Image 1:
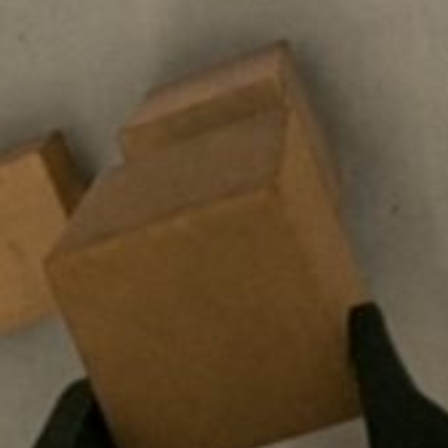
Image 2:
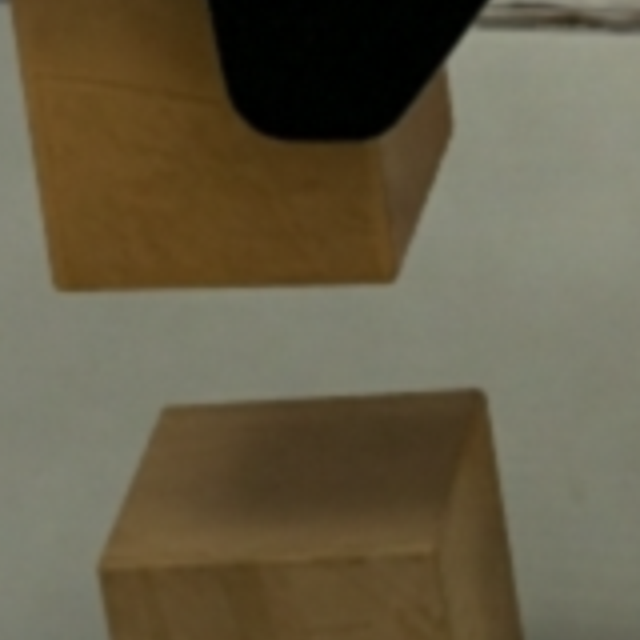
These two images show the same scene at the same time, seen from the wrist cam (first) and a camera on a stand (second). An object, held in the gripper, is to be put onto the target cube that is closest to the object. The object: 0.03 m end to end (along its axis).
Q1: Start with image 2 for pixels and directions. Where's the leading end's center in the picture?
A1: x=258, y=213
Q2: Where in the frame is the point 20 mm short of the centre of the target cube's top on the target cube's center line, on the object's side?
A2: x=259, y=264
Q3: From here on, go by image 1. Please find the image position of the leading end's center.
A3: x=232, y=230
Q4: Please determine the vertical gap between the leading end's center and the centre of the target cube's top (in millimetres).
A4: 23.2
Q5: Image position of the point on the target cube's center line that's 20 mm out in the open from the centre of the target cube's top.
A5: x=213, y=231
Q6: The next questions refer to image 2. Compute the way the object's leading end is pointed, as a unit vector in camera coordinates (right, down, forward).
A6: [0.10, 0.90, 0.42]
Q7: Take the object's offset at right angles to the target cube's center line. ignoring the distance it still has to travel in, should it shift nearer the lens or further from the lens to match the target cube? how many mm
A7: nearer the lens, 3.4 mm
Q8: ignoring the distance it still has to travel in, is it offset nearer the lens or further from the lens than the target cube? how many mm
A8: further from the lens, 3.4 mm
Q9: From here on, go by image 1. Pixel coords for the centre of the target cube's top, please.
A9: x=228, y=185
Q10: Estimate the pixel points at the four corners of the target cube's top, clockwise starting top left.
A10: x=110, y=133, x=278, y=70, x=346, y=237, x=178, y=296
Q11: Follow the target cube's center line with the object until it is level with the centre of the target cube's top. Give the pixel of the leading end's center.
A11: x=246, y=176
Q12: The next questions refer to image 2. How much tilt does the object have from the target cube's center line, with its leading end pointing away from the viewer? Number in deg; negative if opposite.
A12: 1
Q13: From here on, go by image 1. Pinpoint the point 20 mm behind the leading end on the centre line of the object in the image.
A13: x=214, y=297
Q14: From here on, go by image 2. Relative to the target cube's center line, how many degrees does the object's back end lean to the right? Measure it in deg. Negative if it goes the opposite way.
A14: 1
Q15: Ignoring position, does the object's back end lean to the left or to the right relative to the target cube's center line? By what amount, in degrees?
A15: 1° right
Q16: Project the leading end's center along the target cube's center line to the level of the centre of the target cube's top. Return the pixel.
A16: x=297, y=453
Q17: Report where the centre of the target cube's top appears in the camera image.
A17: x=293, y=471
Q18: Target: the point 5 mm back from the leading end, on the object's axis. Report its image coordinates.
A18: x=250, y=160
